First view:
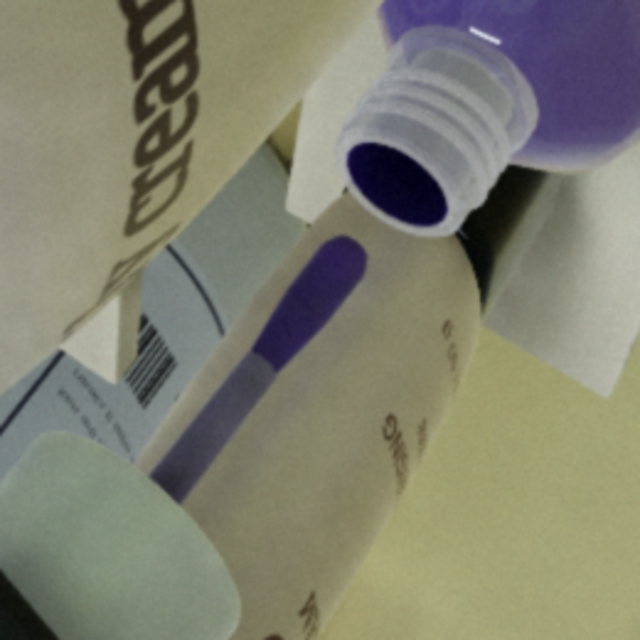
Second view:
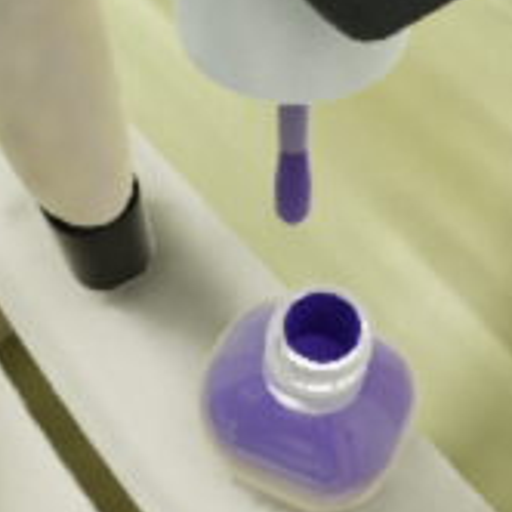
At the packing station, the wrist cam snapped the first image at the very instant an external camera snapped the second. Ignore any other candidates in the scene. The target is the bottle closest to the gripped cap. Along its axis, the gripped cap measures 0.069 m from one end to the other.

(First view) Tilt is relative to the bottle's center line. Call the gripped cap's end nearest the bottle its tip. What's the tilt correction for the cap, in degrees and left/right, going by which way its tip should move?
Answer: 2.8° left
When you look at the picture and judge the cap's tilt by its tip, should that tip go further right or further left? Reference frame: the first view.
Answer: The tip should go further left.
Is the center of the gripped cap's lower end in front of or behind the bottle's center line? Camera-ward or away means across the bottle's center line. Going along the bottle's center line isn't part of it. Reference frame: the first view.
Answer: In front
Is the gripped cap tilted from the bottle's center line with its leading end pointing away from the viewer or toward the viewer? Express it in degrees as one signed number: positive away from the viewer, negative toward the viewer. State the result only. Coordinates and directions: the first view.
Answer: -0.7
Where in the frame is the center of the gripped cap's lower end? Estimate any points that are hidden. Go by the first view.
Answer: (351, 249)
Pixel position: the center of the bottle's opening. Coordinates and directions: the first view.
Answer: (395, 185)
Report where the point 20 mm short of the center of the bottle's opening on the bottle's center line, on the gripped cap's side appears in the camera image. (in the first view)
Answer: (274, 362)
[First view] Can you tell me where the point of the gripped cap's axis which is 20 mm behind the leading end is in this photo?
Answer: (200, 443)
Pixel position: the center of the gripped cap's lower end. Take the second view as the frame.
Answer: (292, 213)
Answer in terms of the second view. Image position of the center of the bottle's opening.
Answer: (322, 326)
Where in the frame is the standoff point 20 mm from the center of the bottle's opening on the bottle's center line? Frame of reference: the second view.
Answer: (339, 236)
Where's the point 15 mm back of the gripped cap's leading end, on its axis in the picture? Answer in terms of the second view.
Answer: (293, 124)
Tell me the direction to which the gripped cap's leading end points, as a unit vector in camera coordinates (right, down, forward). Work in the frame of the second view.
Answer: [0.06, 0.48, 0.87]
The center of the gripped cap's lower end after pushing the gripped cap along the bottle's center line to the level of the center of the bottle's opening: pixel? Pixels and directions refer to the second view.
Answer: (288, 271)
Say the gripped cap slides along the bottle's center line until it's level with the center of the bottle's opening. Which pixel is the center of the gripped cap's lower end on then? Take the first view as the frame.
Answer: (427, 137)
